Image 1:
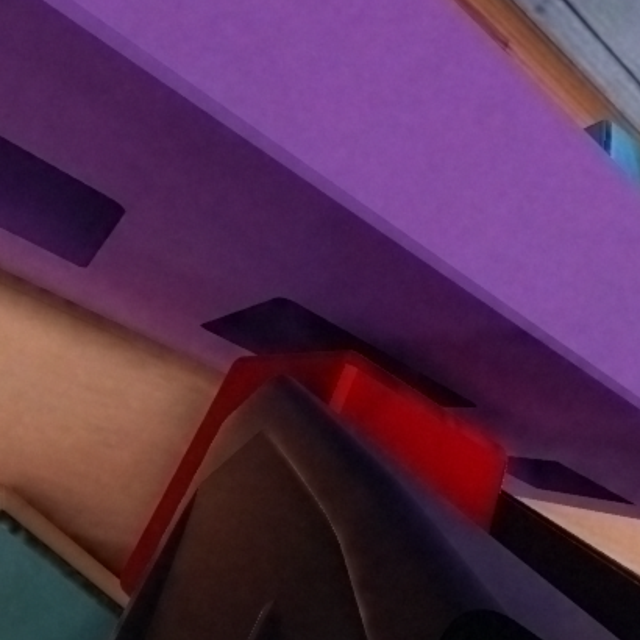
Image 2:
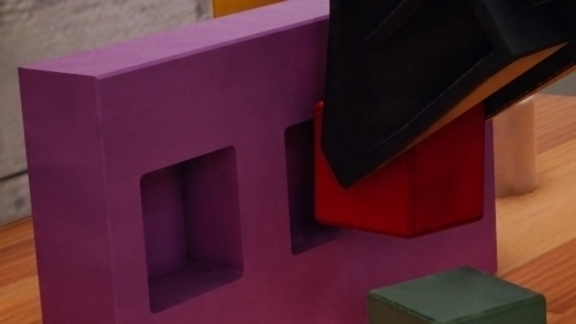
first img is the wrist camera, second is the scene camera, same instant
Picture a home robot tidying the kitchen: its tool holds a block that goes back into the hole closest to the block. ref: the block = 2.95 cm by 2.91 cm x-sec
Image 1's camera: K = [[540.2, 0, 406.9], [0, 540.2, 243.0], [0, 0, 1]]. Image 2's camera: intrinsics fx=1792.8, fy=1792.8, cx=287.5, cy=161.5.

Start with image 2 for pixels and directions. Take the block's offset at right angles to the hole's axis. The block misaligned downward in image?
No

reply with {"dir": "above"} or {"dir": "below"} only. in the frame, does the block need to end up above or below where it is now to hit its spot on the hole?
{"dir": "below"}

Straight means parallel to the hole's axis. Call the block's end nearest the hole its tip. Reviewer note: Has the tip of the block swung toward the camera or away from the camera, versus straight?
The tip has swung 2° away from the camera.

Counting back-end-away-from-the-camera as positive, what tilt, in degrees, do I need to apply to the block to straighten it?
2 degrees

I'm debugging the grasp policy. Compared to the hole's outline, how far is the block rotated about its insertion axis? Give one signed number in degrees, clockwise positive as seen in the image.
5°

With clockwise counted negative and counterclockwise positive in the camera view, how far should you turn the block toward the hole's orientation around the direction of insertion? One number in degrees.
+5°

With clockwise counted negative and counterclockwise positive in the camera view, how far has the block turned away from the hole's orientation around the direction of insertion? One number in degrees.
-5°

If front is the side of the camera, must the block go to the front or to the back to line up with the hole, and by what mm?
To the front, 3 mm.

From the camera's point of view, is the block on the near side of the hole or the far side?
The far side.

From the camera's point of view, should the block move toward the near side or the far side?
Toward the near side.
